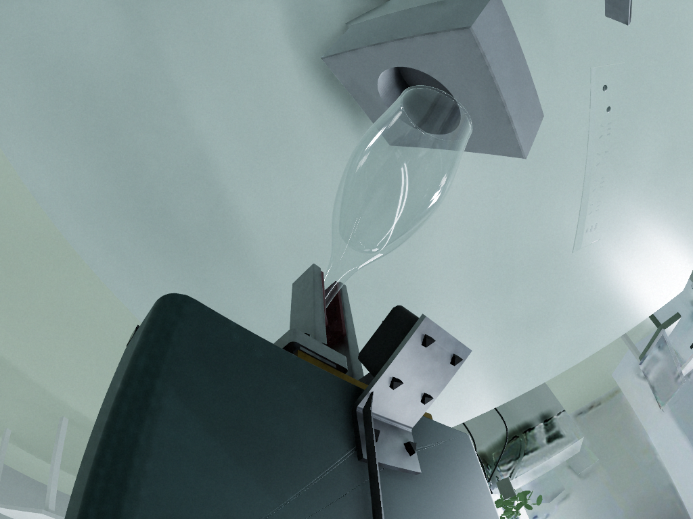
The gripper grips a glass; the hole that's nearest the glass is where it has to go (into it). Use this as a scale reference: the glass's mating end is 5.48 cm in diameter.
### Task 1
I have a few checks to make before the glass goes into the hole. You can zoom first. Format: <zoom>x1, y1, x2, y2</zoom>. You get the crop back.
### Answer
<zoom>320, 0, 670, 350</zoom>
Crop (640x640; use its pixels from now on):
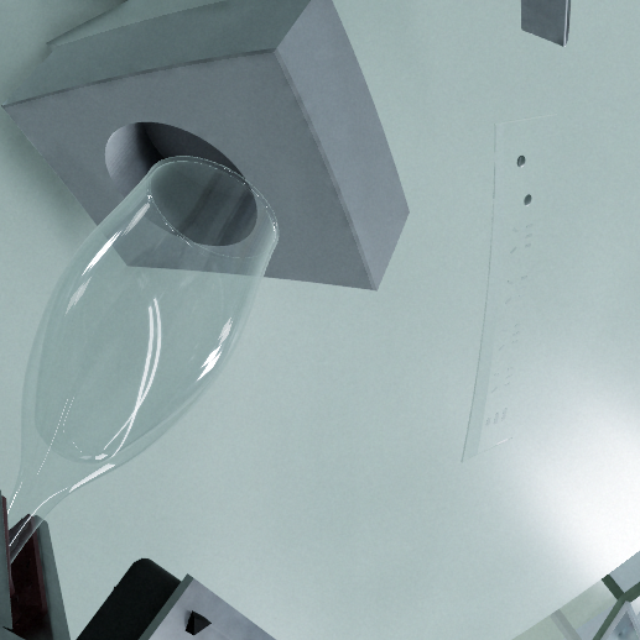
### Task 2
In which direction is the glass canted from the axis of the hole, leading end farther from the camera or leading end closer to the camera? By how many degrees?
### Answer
0°
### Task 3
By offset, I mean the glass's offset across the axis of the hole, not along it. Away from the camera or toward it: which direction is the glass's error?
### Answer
Toward the camera.
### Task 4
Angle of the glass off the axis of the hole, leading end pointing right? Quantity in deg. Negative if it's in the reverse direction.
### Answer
0
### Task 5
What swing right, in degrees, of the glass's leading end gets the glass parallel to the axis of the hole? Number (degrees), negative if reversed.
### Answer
0
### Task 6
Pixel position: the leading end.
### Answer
[211, 209]
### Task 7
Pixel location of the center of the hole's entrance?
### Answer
[178, 187]
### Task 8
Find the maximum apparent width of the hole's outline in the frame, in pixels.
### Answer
170
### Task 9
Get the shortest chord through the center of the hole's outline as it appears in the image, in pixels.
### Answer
97
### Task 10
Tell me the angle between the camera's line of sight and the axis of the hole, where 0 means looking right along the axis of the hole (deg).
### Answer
54
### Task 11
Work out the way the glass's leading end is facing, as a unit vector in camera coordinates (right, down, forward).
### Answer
[0.52, -0.84, 0.16]
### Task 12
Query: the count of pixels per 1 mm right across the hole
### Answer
2.9
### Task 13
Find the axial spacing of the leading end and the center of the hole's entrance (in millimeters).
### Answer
6
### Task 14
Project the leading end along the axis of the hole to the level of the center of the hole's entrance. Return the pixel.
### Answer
[219, 197]
